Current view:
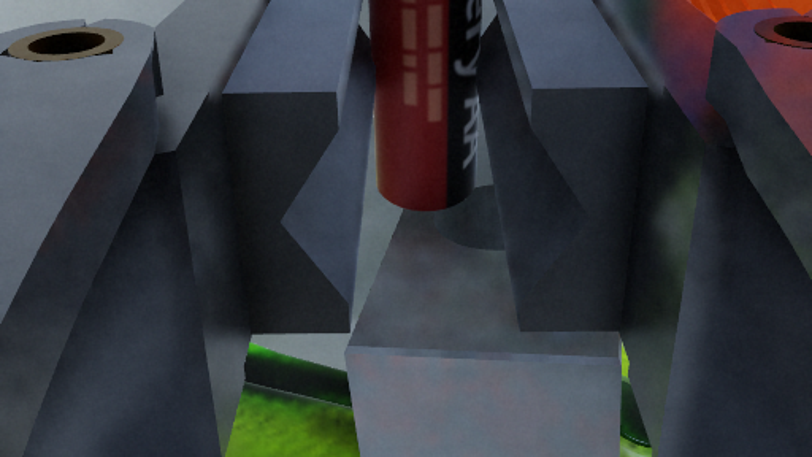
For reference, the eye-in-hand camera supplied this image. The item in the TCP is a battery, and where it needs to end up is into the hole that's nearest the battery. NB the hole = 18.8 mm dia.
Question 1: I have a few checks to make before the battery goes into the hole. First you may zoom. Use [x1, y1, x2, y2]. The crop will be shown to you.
[230, 0, 670, 440]
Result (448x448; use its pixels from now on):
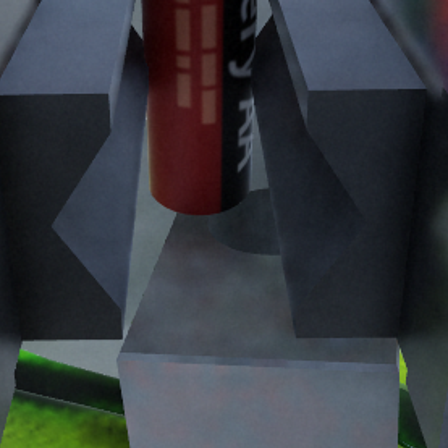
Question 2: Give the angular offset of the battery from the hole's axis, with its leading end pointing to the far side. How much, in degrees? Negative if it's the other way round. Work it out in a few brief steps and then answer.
Leading end at (199, 196)
20 mm back along its center line: (199, 64)
If it were straight, that would be at (186, 58)
The difference has a component of 5.7 px to the near side
At about 2.57 px/mm, that's 5.7 / 2.57 = 2.2 mm
Its back end leans asin(2.2 / 20) = 6° that way, so its leading end points to the far side
=> 6
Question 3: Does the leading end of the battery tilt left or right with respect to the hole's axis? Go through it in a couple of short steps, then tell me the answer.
Leading end at (199, 196)
20 mm back along its center line: (199, 64)
If it were straight, that would be at (186, 58)
The difference has a component of 12.4 px right
At about 7.81 px/mm, that's 12.4 / 7.81 = 1.6 mm
Its back end leans asin(1.6 / 20) = 5° that way, so its leading end points left
=> Left
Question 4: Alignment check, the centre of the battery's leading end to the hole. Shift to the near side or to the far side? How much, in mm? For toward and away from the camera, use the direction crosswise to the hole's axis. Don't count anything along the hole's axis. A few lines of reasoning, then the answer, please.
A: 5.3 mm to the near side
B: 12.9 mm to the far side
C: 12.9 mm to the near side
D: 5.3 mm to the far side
Leading end at (199, 196), hole at (277, 219)
Gap along the axis ≈ 1.6 mm
Pushed straight in, it lands at (200, 206)
Its miss has a component of 18.1 px to the far side
Scale that way ≈ 3.43 px/mm
Offset = 18.1 / 3.43 = 5.3 mm
=> A
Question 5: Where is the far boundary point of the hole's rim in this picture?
(272, 187)
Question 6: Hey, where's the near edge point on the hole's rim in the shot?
(282, 254)
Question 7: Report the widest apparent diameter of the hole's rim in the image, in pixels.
141 px
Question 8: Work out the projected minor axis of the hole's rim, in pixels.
68 px
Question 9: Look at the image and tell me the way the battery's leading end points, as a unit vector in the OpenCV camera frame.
[0.02, 0.81, 0.58]
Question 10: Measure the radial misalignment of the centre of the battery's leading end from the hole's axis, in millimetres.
11.6 mm
